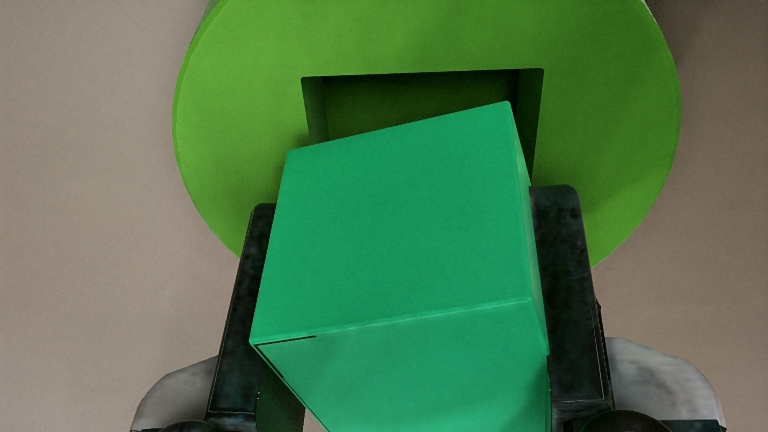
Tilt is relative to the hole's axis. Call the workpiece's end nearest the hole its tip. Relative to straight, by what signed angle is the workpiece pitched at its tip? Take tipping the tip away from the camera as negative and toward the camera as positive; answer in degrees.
+5°

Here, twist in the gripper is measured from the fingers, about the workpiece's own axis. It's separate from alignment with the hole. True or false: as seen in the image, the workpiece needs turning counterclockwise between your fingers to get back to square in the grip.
False

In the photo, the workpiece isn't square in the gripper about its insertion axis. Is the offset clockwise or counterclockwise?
Counterclockwise

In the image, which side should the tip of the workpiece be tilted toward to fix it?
Left

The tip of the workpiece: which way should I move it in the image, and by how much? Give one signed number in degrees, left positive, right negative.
2°

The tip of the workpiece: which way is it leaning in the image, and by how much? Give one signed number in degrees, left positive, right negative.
-2°

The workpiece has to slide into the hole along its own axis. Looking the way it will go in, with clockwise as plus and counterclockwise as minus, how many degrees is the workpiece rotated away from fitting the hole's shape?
-15°

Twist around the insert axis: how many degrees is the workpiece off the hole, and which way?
15°, counterclockwise

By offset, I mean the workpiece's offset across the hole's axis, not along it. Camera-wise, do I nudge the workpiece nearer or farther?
nearer
